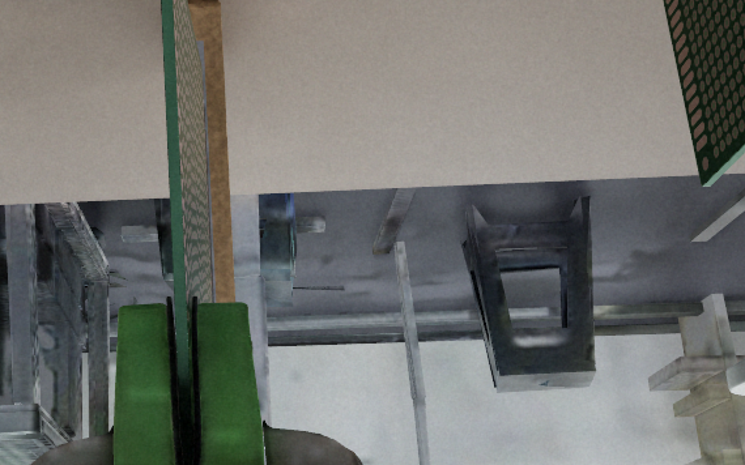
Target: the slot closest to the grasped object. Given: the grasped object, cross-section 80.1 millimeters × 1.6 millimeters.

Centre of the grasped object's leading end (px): (205, 231)
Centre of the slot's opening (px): (203, 247)
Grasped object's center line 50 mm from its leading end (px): (197, 228)

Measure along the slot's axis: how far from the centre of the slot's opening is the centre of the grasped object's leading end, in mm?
Unclear from nearly end-on: probably 0 to 25 mm. A side view would settle it.
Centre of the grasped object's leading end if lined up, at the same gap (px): (202, 246)
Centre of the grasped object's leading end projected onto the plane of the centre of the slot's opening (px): (206, 232)
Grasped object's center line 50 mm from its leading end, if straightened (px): (202, 216)

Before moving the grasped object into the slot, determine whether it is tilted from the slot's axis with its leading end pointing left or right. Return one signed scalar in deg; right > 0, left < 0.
1

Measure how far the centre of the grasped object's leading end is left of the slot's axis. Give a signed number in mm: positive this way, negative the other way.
-1

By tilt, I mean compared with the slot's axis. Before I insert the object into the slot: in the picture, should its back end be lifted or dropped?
Lifted

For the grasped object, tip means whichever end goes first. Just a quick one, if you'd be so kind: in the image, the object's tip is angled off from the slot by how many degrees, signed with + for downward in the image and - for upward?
-3°

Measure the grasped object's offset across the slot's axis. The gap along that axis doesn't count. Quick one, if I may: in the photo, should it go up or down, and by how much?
Down, 4 mm

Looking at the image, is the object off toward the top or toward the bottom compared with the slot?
It's off toward the top of the image.
